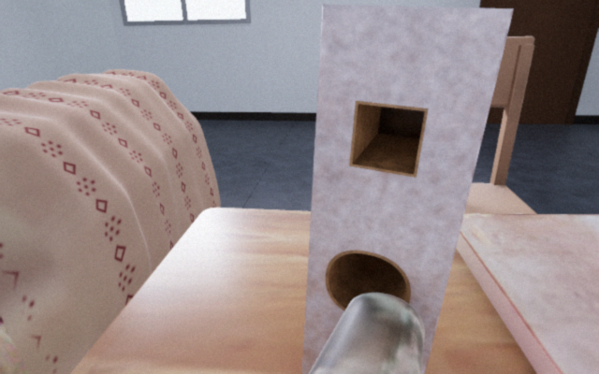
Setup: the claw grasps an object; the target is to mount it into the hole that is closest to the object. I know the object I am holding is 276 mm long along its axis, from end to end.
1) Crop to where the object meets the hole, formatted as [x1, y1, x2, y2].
[280, 134, 520, 374]
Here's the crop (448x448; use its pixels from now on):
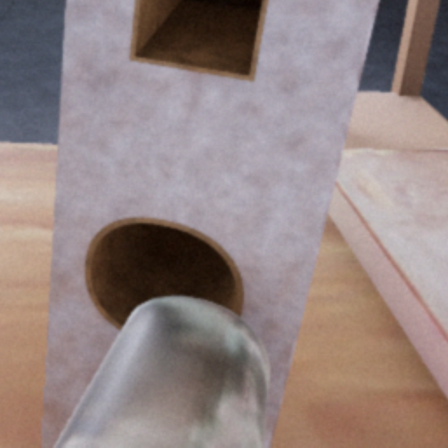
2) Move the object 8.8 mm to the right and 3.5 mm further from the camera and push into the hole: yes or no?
No. That move goes the wrong way. Move the object 8.8 mm to the left and 3.5 mm further from the camera. Then slide it straight in.
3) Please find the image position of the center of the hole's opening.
(160,285)
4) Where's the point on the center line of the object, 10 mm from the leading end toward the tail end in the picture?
(182,392)
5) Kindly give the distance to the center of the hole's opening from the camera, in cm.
13.4 cm
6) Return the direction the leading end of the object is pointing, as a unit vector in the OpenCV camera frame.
[0.40, -0.34, 0.85]
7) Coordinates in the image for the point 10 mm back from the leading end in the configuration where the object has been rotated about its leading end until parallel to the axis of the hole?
(184,394)
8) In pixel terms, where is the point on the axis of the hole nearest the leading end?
(138,342)
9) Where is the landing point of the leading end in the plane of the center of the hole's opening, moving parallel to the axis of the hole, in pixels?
(213,289)
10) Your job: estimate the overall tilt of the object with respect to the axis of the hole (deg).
1.9 degrees
